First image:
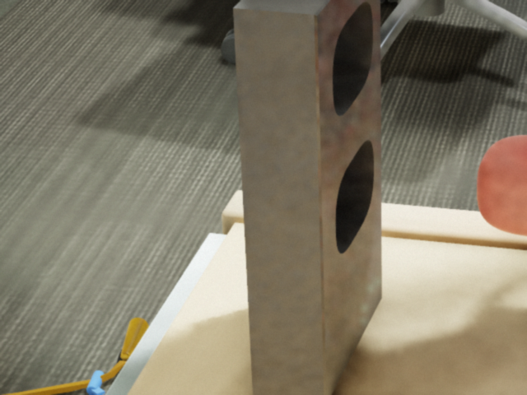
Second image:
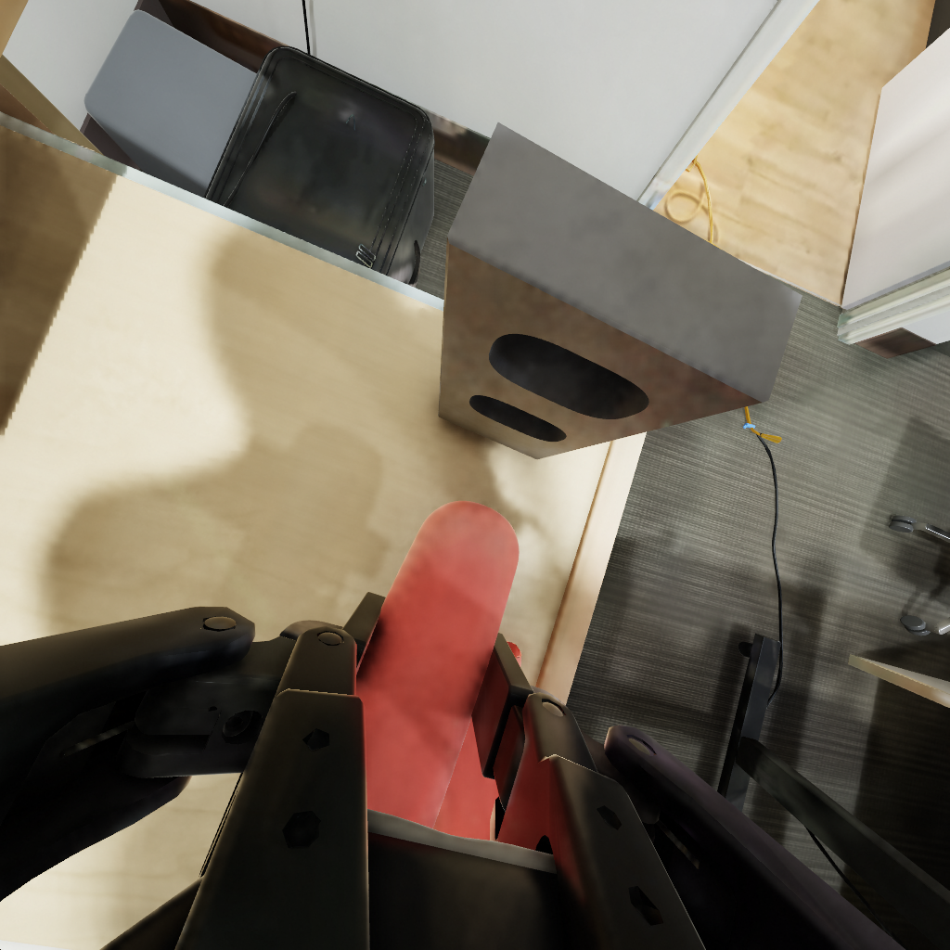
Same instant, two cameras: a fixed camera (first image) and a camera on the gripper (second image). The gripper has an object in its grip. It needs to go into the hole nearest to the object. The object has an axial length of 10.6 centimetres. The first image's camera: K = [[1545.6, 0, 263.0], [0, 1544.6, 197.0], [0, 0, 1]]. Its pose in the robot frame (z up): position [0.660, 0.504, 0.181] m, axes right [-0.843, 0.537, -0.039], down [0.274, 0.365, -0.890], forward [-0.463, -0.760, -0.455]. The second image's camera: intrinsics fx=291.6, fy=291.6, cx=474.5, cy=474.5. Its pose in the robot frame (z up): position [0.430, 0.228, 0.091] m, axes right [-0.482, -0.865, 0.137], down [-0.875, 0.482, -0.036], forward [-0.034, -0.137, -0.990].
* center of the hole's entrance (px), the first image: (355, 195)
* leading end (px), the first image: (478, 178)
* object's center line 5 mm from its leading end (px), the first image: (497, 180)
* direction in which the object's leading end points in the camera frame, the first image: [-0.95, -0.11, 0.30]
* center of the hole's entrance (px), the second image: (516, 420)
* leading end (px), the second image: (484, 505)
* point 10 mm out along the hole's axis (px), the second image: (507, 444)
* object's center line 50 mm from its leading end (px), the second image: (428, 648)
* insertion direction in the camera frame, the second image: [0.37, -0.92, 0.09]
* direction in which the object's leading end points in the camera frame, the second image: [0.37, -0.93, 0.09]
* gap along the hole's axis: 35.0 mm
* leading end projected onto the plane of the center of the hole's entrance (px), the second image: (521, 412)
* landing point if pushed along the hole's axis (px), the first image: (353, 165)
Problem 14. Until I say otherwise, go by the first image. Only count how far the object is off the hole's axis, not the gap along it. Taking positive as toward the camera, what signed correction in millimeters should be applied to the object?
-5.8 mm
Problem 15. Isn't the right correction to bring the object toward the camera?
No
